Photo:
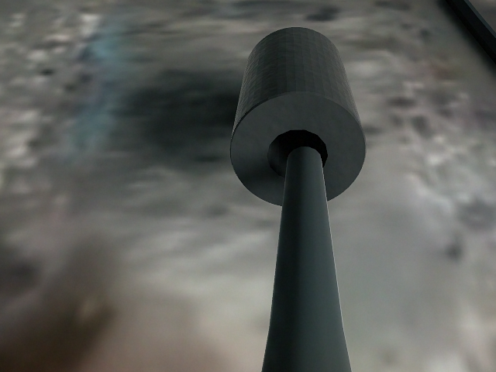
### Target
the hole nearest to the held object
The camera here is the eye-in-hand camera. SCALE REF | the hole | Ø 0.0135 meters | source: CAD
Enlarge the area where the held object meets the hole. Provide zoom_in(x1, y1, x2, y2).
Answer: zoom_in(210, 90, 380, 260)
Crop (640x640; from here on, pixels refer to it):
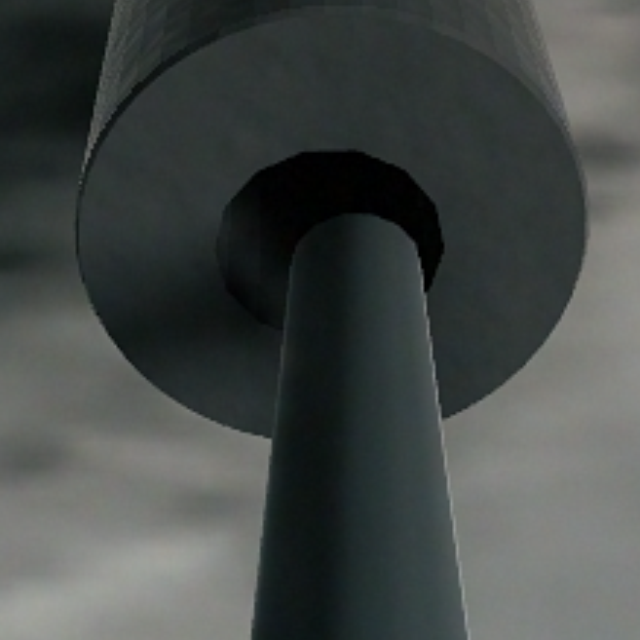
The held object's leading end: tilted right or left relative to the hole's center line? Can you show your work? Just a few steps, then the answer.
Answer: Leading end at (355, 266)
20 mm back along its center line: (358, 507)
If it were straight, that would be at (370, 488)
The difference has a component of 13.1 px left
At about 20.49 px/mm, that's 13.1 / 20.49 = 0.6 mm
Its back end leans asin(0.6 / 20) = 2° that way, so its leading end points right
Final answer: Right
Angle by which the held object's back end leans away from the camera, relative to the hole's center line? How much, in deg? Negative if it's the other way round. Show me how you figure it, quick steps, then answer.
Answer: Leading end at (355, 266)
20 mm back along its center line: (358, 507)
If it were straight, that would be at (370, 488)
The difference has a component of 19.0 px away from the camera
At about 15.41 px/mm, that's 19.0 / 15.41 = 1.2 mm
Its back end leans asin(1.2 / 20) = 3° that way, so its leading end points towards the camera
Final answer: 3
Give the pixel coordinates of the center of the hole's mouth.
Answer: (328, 248)
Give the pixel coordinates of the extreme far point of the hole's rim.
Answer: (334, 341)
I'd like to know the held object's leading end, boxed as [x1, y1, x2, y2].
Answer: [290, 213, 421, 316]
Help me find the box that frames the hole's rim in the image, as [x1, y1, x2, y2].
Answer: [215, 150, 443, 339]
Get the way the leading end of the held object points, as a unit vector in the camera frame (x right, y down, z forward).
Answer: [0.09, -0.64, 0.76]
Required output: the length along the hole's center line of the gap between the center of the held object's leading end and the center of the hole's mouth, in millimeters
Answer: 1.4 mm
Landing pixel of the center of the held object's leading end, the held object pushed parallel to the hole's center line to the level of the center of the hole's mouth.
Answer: (354, 253)
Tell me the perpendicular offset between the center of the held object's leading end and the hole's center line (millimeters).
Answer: 1.6 mm
